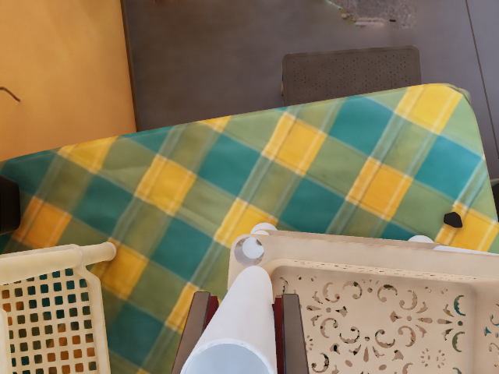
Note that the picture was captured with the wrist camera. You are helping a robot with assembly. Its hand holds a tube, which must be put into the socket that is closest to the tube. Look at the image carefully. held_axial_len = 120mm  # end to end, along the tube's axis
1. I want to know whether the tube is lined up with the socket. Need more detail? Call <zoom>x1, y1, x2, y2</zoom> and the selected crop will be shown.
<zoom>200, 210, 320, 330</zoom>
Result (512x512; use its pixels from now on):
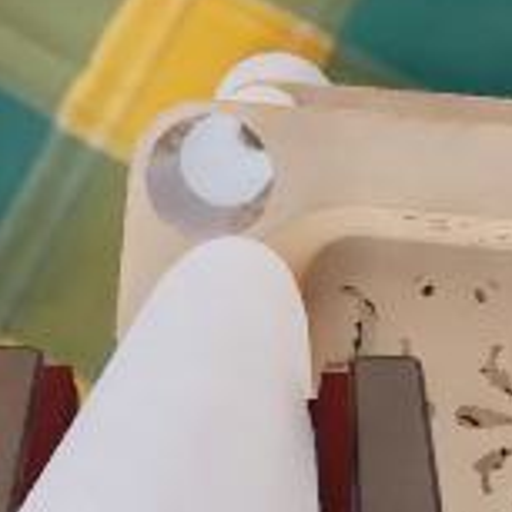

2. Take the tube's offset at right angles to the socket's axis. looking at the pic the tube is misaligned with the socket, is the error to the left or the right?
to the right

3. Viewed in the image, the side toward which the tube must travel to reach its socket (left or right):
Left

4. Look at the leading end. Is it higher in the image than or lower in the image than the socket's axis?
lower

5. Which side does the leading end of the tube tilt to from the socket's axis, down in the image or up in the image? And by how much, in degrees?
0 degrees

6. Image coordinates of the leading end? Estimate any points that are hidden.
(232, 303)

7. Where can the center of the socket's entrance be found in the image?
(208, 178)

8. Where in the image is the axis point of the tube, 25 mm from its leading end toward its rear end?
(222, 344)

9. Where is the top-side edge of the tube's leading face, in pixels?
(232, 235)

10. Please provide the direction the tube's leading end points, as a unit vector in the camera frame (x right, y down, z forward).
[0.05, 0.08, 1.00]

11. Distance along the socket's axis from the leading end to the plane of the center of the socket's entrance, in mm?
Hard to tell from nearly end-on: roughly 8 to 30 mm. A look from the side would settle it.

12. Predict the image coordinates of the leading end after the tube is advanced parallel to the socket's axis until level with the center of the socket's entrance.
(243, 275)
